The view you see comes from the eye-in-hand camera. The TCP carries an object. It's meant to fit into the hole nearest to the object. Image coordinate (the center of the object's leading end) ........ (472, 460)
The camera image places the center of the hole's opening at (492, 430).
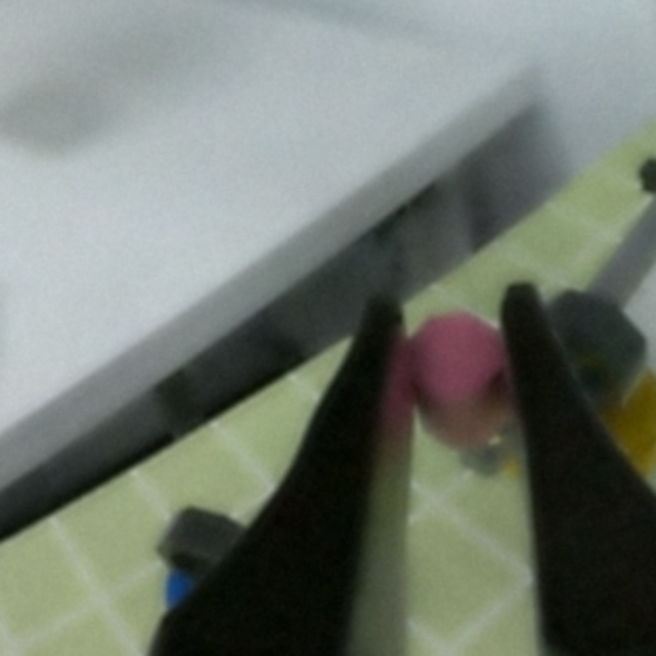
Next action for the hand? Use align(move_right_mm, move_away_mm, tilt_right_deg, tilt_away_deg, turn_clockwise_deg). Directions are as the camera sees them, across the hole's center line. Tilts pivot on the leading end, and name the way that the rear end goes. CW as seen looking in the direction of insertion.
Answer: align(5.0, 9.2, 0, 15, 0)
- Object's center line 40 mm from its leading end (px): (457, 375)
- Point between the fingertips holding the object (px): (454, 322)
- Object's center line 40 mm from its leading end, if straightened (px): (450, 327)
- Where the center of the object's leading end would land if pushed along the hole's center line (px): (473, 468)
